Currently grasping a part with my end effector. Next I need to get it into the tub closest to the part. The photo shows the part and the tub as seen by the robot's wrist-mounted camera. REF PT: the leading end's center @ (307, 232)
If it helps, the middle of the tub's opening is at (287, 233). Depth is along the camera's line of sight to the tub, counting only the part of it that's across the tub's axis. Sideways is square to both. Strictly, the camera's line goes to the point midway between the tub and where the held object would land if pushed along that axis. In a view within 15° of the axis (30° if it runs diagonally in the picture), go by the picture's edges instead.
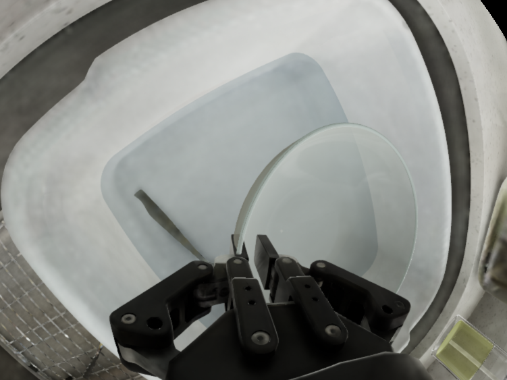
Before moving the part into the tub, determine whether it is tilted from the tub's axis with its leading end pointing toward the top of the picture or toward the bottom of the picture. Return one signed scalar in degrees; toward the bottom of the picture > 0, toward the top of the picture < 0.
+6
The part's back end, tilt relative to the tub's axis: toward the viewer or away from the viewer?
toward
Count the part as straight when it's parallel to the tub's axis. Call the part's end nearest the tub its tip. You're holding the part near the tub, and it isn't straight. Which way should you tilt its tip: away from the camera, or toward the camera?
toward
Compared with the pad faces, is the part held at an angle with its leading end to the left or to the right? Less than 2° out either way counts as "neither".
left
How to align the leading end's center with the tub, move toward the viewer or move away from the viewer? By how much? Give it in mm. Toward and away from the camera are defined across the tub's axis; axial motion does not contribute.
0 mm
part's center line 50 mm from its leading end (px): (340, 247)
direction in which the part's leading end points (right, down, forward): [-0.15, -0.17, 0.97]
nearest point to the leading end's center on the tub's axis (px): (299, 243)
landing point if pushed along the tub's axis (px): (294, 224)
